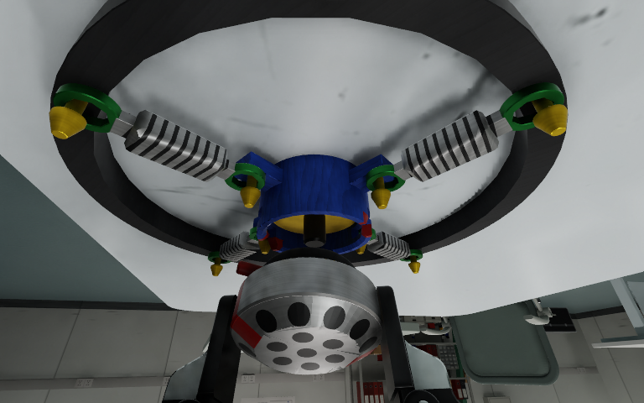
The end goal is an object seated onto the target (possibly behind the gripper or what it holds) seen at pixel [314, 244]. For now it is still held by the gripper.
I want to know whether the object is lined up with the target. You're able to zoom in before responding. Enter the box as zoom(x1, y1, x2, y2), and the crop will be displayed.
zoom(180, 150, 400, 370)
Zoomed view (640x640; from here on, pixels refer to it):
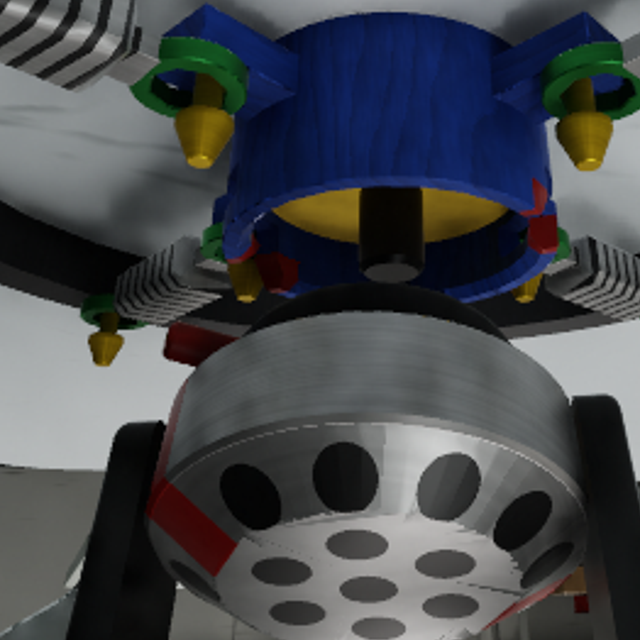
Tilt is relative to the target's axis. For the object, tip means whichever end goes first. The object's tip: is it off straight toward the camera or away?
Away, by 21°.
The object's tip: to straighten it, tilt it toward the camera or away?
Toward, by 21°.
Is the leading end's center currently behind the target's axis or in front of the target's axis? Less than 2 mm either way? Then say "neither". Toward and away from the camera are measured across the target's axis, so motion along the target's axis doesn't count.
neither
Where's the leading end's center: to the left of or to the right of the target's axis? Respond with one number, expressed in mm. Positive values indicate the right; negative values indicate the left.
-2.7
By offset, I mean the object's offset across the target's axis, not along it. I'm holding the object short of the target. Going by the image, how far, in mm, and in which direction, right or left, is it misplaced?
2.7 mm, left
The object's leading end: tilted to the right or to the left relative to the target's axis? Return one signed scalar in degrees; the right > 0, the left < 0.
1
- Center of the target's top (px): (391, 273)
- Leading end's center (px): (376, 375)
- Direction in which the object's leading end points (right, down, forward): [-0.01, -0.62, 0.78]
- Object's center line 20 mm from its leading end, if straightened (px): (375, 502)
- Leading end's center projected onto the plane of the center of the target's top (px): (376, 272)
